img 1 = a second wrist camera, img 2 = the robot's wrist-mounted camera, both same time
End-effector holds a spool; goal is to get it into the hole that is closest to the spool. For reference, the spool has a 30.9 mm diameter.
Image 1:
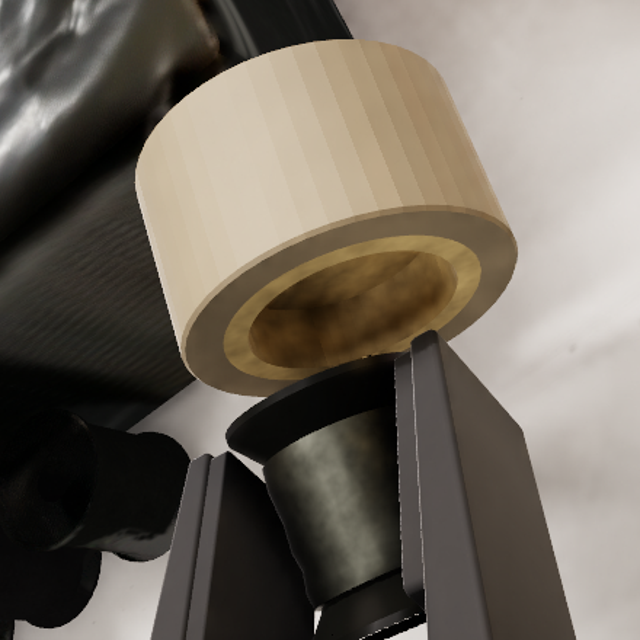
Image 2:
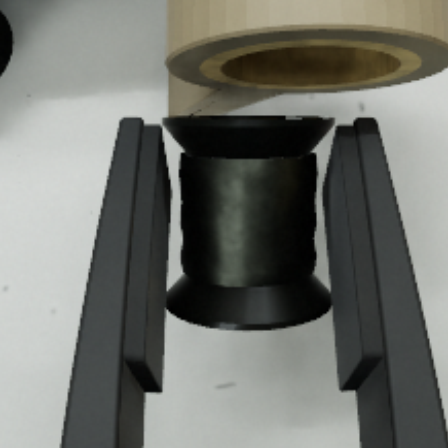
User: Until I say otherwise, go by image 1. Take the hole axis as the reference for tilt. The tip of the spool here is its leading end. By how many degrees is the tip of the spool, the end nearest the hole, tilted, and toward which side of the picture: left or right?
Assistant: 3° to the left
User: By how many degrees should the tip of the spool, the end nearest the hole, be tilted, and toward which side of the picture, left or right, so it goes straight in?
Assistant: 3° to the right
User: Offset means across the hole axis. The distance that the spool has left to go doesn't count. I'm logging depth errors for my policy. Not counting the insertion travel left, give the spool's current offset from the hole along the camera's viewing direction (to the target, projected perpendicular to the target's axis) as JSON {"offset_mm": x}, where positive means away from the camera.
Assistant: {"offset_mm": 8.3}
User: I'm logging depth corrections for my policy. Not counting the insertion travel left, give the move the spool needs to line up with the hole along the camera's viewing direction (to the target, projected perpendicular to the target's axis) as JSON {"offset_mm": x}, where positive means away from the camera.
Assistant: {"offset_mm": -8.3}
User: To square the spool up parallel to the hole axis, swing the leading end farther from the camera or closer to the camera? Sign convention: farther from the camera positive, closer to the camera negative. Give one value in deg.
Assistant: 9
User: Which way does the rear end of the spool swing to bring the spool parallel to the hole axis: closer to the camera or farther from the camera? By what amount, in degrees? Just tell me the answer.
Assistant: closer, 9°
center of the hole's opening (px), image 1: (354, 313)
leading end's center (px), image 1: (324, 400)
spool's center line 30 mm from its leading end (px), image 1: (403, 594)
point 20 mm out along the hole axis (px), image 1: (398, 437)
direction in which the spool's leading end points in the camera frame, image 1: [-0.37, -0.87, 0.31]
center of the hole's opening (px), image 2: (310, 68)
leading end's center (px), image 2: (248, 117)
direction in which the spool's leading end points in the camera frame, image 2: [0.00, -1.00, -0.03]
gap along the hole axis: 7.8 mm
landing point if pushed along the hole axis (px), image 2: (247, 74)
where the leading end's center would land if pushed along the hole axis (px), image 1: (309, 354)
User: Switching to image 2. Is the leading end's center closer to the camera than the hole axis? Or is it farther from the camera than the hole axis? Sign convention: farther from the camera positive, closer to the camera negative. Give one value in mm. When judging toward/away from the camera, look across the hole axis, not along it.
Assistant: 3.2
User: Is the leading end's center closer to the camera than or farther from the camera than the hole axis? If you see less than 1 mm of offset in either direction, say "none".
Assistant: farther
